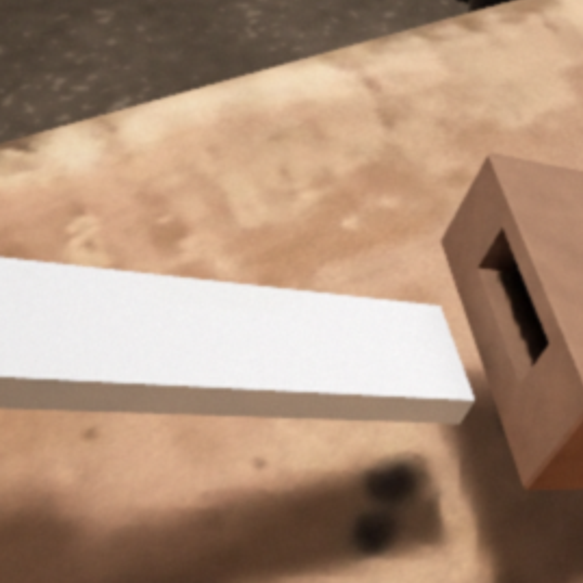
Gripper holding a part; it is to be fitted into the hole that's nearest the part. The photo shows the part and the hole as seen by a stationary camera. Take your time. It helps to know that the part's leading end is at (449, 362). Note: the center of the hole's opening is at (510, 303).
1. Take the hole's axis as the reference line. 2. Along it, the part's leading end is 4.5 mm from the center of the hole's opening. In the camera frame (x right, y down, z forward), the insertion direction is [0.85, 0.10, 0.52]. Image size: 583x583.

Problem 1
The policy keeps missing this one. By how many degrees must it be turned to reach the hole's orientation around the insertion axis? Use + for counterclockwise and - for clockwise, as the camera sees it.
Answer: -3°

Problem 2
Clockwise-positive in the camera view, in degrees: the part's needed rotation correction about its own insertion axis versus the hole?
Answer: 3°

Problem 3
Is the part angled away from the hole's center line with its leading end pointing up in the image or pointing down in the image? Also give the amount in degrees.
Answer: Down, 1 degree

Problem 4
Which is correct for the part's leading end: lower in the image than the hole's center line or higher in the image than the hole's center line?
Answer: Lower

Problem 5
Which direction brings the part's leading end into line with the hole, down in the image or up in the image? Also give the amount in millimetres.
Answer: Up, 10.5 mm

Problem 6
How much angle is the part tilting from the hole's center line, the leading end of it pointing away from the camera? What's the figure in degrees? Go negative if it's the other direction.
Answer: 1

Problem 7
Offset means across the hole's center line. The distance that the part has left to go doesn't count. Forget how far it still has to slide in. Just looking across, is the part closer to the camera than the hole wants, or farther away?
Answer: farther away

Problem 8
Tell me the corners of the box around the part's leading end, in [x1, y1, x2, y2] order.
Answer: [427, 305, 475, 424]

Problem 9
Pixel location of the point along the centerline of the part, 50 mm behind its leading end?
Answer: (128, 339)

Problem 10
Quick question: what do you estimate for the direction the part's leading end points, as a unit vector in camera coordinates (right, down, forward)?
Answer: [0.84, 0.12, 0.53]

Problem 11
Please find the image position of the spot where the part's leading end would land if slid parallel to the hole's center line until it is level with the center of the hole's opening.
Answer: (473, 364)
